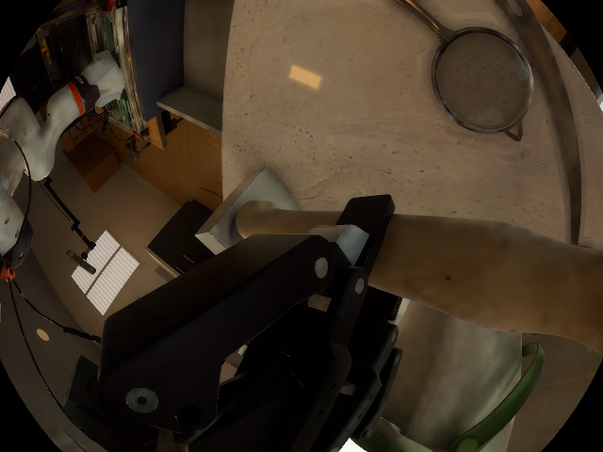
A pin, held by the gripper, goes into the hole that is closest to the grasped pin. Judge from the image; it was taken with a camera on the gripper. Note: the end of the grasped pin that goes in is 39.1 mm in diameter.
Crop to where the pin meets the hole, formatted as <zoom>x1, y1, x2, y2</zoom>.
<zoom>180, 160, 340, 320</zoom>
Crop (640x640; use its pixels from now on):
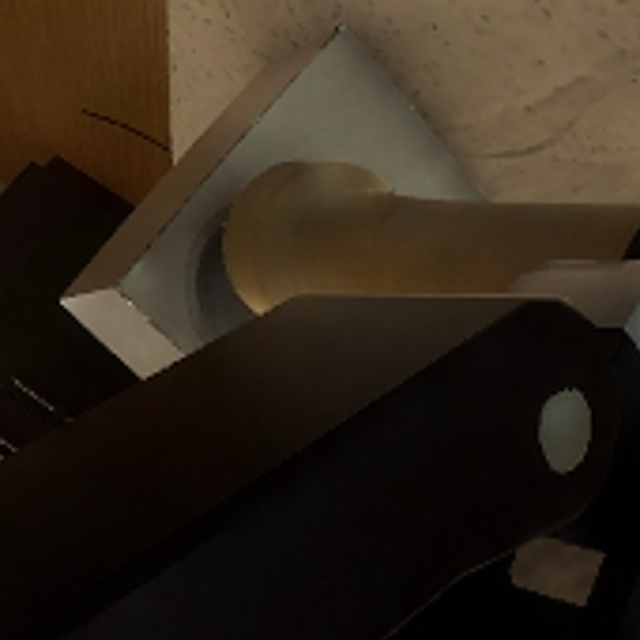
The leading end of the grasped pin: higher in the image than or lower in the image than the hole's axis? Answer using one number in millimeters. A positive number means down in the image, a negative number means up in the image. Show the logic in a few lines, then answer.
Leading end at (295, 241), hole at (263, 287)
Gap along the axis ≈ 23.0 mm
Pushed straight in, it lands at (249, 252)
Its miss has a component of 37.2 px up in the image
Scale that way ≈ 3.87 px/mm
Offset = 37.2 / 3.87 = 9.6 mm
Final answer: -9.6
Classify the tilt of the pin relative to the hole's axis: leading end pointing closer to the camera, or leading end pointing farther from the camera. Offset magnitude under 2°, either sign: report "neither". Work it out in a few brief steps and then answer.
Leading end at (295, 241)
50 mm back along its center line: (404, 266)
If it were straight, that would be at (432, 209)
The difference has a component of 32.7 px closer to the camera
At about 3.94 px/mm, that's 32.7 / 3.94 = 8.3 mm
Its back end leans asin(8.3 / 50) = 10° that way, so its leading end points farther from the camera
Final answer: farther
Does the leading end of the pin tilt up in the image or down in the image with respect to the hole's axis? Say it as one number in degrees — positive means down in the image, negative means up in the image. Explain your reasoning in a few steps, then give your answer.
Leading end at (295, 241)
50 mm back along its center line: (404, 266)
If it were straight, that would be at (432, 209)
The difference has a component of 50.3 px down in the image
At about 5.19 px/mm, that's 50.3 / 5.19 = 9.7 mm
Its back end leans asin(9.7 / 50) = 11° that way, so its leading end points up in the image
Final answer: -11
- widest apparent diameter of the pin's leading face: 160 px
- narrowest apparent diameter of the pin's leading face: 142 px
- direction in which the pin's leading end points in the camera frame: [-0.59, -0.12, 0.80]
